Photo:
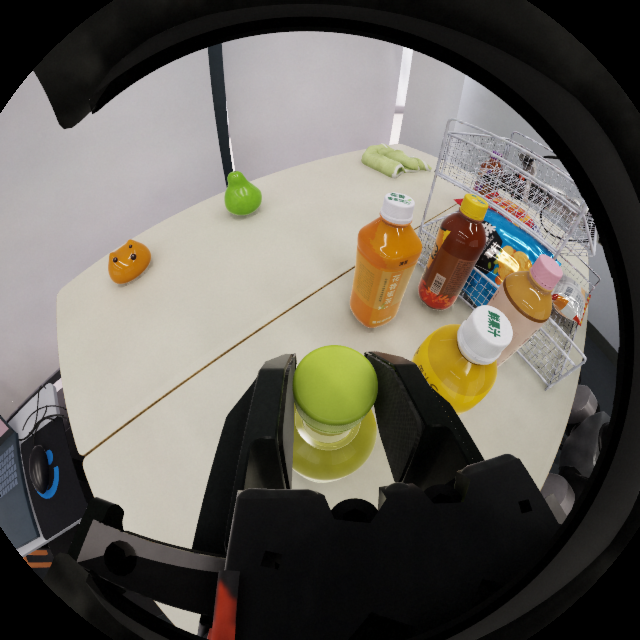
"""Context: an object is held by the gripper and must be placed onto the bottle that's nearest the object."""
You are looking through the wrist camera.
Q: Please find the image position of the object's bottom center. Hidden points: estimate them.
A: (332, 397)
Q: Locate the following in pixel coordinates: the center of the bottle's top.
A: (329, 408)
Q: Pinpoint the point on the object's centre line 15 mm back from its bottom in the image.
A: (335, 385)
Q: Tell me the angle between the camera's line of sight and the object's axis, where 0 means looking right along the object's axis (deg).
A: 17 degrees
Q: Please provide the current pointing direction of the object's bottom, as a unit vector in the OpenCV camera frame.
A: [-0.03, 0.54, 0.84]
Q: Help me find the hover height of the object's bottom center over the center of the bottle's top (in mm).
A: 8.5 mm
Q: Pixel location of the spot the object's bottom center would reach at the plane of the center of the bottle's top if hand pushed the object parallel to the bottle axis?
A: (331, 403)
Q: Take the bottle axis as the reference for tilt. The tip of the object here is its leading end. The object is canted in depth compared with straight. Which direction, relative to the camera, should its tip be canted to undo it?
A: Toward the camera
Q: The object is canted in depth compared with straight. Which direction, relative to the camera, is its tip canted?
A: Away from the camera
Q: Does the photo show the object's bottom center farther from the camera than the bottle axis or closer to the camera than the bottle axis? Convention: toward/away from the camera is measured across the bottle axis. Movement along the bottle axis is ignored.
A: farther
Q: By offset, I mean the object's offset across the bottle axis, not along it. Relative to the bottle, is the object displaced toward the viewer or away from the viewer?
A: Away from the viewer
